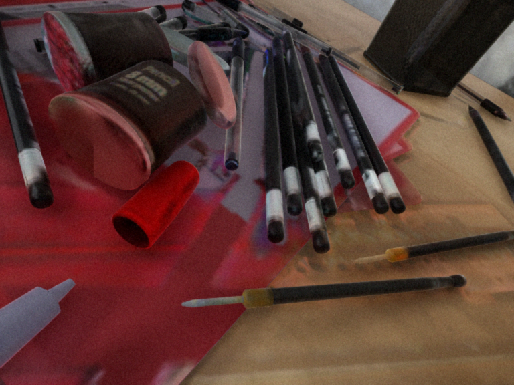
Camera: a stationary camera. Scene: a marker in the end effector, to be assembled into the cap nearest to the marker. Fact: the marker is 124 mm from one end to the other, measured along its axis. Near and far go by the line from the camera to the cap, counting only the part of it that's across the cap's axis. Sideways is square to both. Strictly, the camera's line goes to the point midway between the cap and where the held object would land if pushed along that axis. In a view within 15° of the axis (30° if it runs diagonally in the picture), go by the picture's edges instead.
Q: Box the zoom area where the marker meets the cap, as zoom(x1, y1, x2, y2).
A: zoom(0, 140, 210, 350)
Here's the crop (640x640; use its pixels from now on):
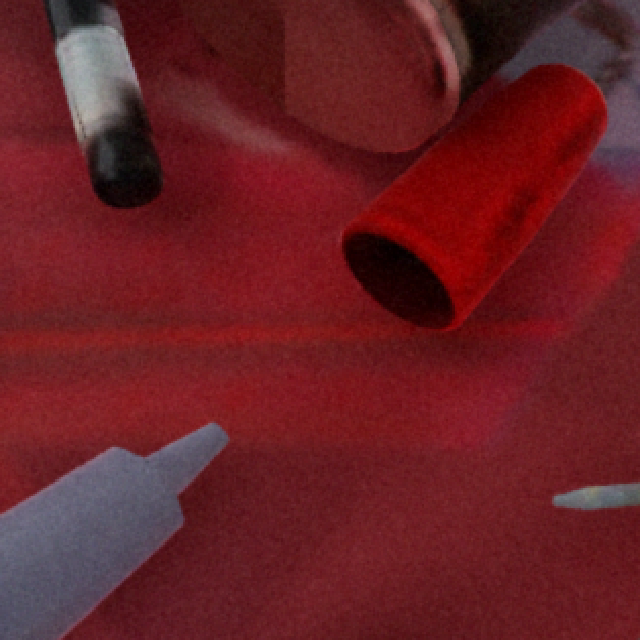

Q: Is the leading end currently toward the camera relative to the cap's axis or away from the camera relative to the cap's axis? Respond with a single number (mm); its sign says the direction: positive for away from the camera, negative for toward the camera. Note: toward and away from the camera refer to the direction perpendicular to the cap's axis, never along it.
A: -2

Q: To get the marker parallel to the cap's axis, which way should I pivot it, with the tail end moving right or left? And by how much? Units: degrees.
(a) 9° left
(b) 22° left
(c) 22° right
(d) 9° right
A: d

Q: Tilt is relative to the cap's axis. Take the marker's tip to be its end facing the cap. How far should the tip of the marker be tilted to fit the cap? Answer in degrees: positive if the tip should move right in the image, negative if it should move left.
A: -9°

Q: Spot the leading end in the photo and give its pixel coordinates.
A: [220, 432]

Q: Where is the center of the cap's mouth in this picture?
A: [398, 281]

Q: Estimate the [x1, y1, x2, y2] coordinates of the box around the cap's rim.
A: [345, 233, 451, 326]

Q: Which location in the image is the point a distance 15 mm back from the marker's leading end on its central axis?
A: [49, 559]

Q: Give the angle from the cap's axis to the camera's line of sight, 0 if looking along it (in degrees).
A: 64°

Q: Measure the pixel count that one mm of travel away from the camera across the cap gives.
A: 4.2

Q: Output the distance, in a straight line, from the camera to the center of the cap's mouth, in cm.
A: 11.6 cm

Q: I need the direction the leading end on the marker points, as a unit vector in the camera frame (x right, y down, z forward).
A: [0.50, -0.48, 0.72]

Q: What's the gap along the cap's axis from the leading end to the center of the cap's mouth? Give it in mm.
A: 23 mm

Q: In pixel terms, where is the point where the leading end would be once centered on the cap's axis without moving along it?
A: [233, 451]

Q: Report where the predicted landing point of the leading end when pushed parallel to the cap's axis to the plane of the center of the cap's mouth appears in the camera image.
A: [390, 261]
